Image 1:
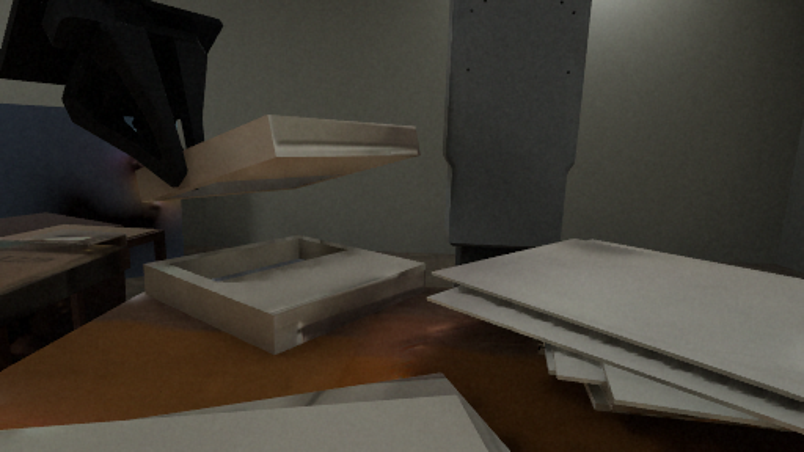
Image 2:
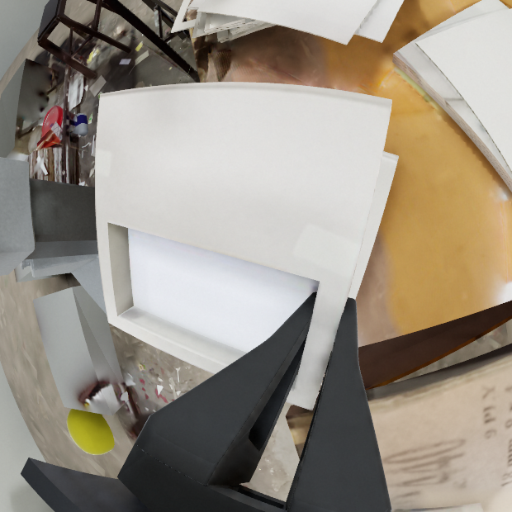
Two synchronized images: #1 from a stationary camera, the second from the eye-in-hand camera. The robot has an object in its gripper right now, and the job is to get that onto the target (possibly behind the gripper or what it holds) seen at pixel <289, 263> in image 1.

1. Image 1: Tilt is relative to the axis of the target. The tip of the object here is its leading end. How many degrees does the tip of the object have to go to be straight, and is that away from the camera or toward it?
12°, away from the camera

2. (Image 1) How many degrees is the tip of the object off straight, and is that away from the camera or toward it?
12°, toward the camera

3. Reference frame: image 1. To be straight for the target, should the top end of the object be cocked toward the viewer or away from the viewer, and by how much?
Toward the viewer, 12°

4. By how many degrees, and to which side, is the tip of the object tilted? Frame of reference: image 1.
10° to the right

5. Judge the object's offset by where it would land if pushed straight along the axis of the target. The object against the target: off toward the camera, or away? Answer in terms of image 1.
away

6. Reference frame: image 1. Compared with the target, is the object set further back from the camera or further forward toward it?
Further back
